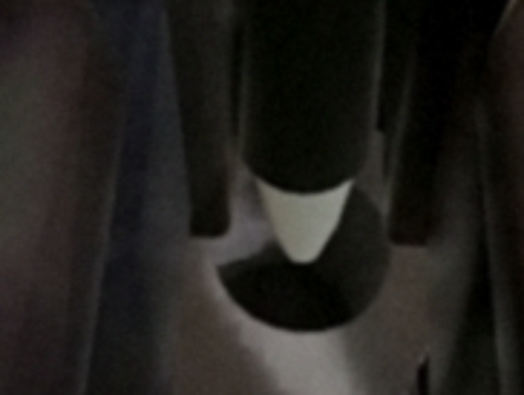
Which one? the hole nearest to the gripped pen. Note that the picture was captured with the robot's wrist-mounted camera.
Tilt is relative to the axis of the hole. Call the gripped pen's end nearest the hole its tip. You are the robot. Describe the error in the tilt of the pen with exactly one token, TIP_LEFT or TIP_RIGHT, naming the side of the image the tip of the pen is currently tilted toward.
TIP_RIGHT

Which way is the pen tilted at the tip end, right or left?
Right

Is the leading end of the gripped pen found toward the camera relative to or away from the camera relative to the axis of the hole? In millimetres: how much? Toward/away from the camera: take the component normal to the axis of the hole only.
Toward, 0.3 mm

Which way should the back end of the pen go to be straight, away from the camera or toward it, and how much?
Toward the camera, 4.0 degrees.

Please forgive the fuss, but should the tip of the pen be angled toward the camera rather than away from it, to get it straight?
No

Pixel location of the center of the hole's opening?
(302, 247)

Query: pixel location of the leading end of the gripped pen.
(302, 245)

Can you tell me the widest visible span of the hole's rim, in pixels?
180 px

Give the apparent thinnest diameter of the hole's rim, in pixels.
164 px

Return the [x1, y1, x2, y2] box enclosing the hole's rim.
[212, 167, 391, 332]

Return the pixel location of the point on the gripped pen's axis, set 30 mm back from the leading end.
(308, 44)

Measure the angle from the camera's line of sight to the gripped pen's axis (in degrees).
29.7 degrees

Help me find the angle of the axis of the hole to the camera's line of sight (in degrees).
25.1 degrees

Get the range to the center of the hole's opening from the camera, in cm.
12.7 cm

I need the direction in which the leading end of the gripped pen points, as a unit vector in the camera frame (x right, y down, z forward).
[-0.03, 0.60, 0.80]

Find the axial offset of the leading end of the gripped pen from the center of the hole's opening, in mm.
1.0 mm

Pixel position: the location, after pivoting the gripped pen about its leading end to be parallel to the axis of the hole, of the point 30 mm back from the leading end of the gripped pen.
(345, 75)

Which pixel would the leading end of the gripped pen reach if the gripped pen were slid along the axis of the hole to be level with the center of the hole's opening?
(301, 249)
